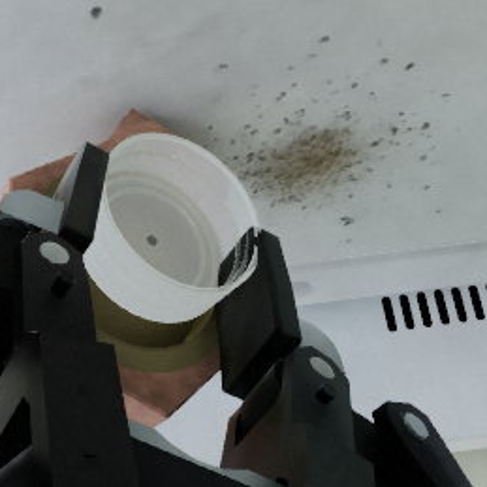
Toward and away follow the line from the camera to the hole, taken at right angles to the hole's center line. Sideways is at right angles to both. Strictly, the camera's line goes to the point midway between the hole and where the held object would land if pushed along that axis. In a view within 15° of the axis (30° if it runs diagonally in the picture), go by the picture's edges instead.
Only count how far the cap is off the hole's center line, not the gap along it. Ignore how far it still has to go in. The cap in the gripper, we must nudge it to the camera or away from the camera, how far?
To the camera, 2.3 mm.

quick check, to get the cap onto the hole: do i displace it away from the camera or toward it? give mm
toward the camera, 2.3 mm
